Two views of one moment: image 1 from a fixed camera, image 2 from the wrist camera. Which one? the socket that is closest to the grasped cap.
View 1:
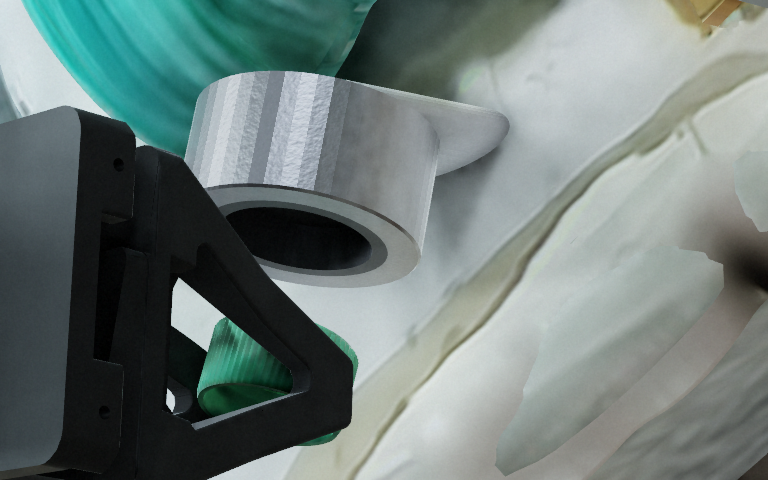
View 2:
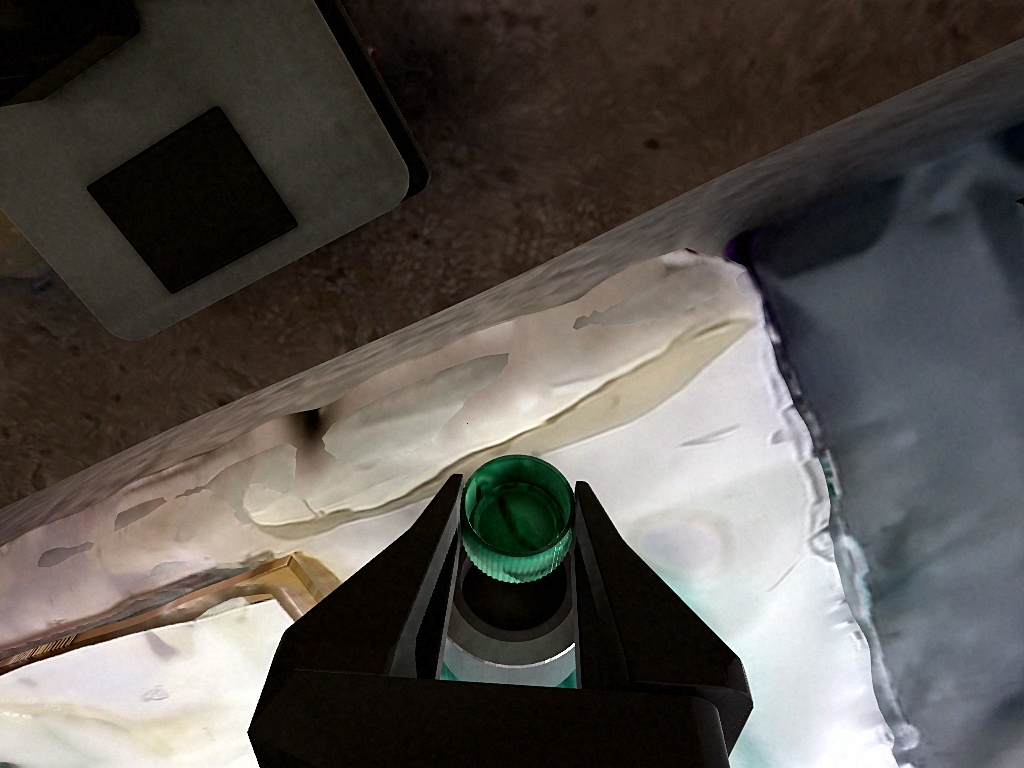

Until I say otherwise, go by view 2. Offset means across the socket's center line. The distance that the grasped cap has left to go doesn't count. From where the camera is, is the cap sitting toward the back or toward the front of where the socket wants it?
back

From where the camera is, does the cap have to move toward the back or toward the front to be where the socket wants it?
front

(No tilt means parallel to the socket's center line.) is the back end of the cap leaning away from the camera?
no

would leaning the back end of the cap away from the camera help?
yes
